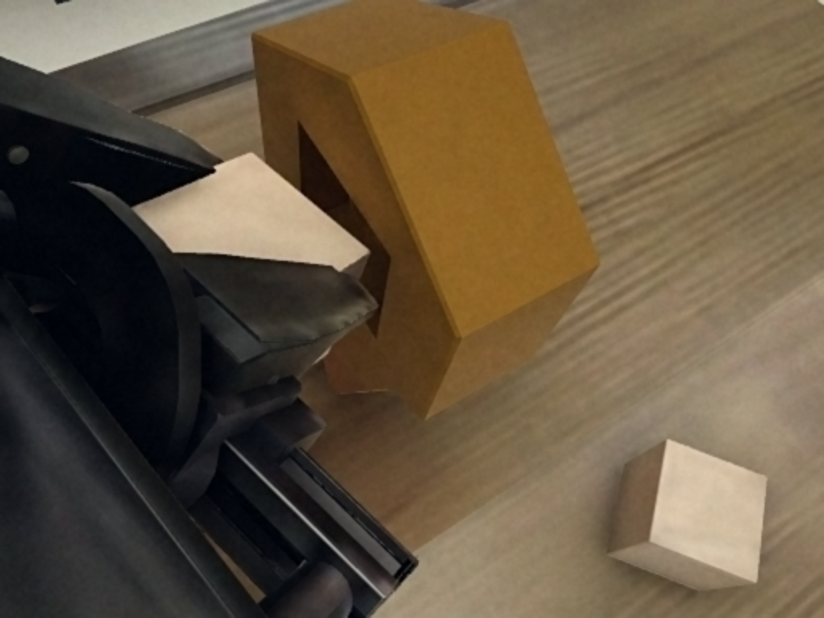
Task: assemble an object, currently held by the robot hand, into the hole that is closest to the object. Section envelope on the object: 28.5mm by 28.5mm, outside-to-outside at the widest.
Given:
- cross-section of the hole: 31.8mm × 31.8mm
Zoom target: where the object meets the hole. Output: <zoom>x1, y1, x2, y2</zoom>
<zoom>160, 40, 550, 430</zoom>
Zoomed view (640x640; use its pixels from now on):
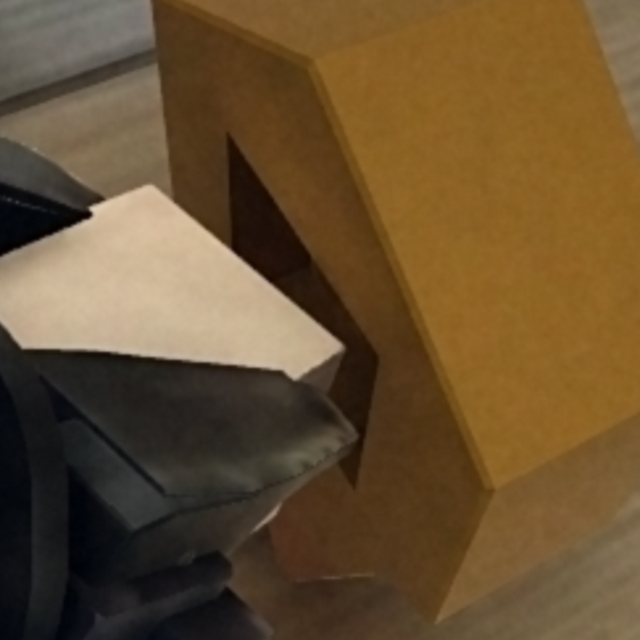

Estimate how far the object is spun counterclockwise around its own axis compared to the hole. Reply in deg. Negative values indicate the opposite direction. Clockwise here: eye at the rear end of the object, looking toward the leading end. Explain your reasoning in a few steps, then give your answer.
Across its leading end, its midline runs from (130, 280) to (310, 437)
Matched to the hole, that would run from (131, 276) to (308, 441)
So it's rolled about 3° counterclockwise
Answer: 3

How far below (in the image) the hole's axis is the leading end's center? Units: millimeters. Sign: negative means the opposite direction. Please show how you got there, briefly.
Leading end at (218, 357), hole at (295, 323)
Gap along the axis ≈ 9.8 mm
Pushed straight in, it lands at (295, 323)
Its miss has a component of 0.3 px up in the image
Scale that way ≈ 8.82 px/mm
Offset = 0.3 / 8.82 = 0.0 mm
Answer: 0.0

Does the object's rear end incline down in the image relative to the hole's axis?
Yes

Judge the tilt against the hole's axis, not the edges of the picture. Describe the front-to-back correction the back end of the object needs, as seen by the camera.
Leaning away from the camera

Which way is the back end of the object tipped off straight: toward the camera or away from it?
The back end is tipped toward the camera.

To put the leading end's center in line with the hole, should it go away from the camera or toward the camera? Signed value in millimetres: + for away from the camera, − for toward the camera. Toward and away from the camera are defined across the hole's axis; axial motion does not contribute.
-0.1

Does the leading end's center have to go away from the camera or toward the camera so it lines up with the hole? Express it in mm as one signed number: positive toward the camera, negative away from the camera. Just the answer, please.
0.1

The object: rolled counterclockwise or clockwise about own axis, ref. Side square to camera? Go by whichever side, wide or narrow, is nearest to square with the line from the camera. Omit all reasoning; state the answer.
Counterclockwise
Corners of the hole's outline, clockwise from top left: (226, 129), (379, 357), (355, 491), (233, 298)
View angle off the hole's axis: 74 deg
